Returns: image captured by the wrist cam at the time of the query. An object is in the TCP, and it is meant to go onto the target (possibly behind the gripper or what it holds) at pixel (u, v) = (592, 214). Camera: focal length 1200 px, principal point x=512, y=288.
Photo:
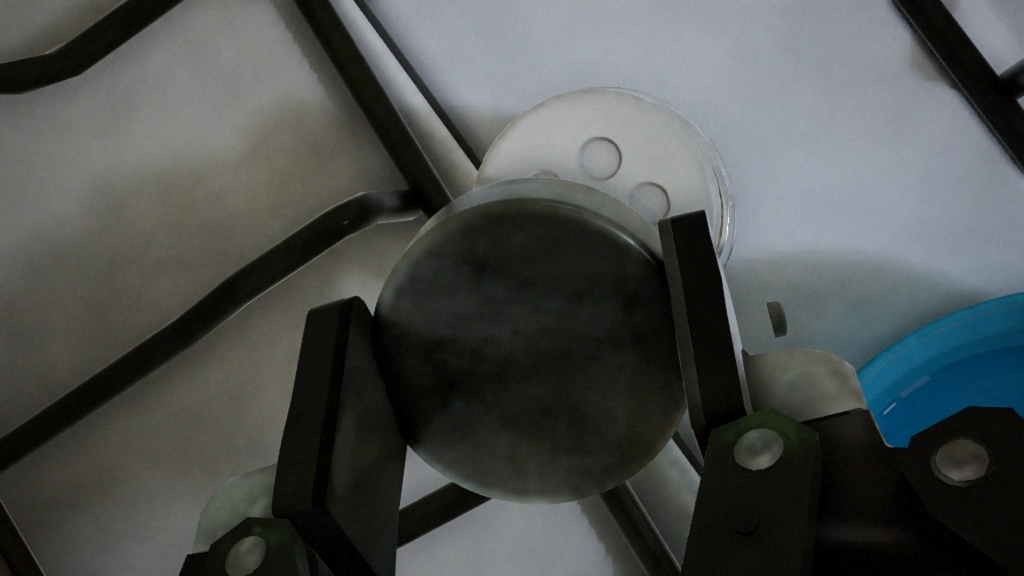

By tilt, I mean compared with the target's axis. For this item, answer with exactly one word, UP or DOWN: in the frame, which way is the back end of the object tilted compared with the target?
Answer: DOWN

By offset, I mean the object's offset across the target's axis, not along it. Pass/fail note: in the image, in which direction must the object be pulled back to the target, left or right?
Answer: Right

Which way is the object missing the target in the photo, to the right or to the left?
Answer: It's missing it to the left.

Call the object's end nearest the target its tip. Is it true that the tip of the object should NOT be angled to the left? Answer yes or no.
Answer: yes

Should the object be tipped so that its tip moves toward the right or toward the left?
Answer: Its tip should move toward the right.

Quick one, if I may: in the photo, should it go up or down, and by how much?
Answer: Up, 16.4 mm

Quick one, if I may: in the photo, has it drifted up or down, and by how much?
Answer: Down, 16.4 mm
